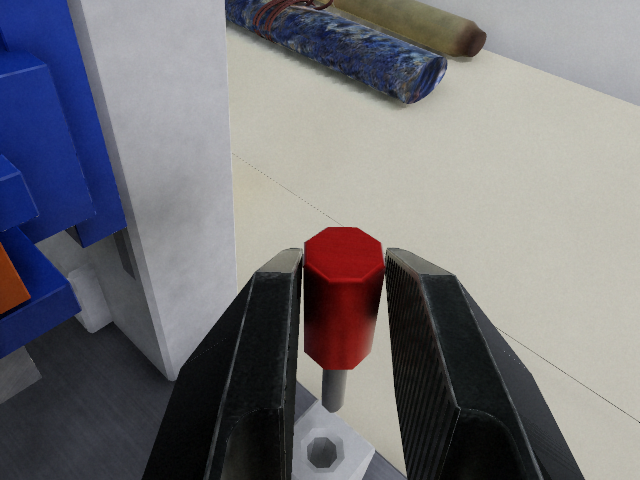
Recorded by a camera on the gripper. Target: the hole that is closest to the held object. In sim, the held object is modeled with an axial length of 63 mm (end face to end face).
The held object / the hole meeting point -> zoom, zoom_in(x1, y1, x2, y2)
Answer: zoom_in(250, 290, 440, 480)
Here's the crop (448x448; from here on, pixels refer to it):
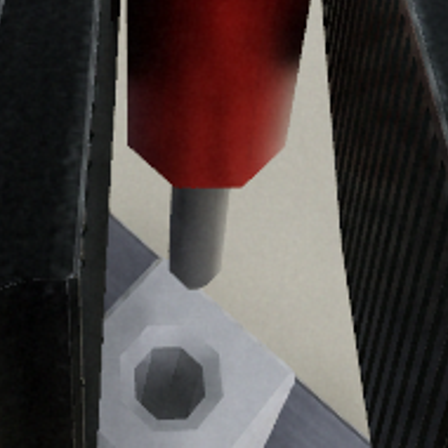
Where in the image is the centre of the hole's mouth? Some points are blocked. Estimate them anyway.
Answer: (171, 376)
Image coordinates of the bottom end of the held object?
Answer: (192, 280)
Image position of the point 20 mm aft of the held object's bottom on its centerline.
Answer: (199, 193)
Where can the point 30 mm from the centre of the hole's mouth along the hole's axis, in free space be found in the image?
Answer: (199, 268)
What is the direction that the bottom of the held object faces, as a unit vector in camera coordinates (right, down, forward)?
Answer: [-0.02, 0.72, 0.69]
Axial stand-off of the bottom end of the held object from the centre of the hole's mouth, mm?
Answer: 17.9 mm
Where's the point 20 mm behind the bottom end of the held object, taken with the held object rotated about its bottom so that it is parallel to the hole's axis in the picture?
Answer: (214, 195)
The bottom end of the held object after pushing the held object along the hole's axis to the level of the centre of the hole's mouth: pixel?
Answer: (176, 342)
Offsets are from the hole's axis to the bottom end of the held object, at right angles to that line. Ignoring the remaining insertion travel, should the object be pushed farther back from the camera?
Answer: No.
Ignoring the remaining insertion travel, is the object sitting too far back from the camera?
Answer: Yes.
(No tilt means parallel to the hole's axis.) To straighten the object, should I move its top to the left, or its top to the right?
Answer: Top to the right
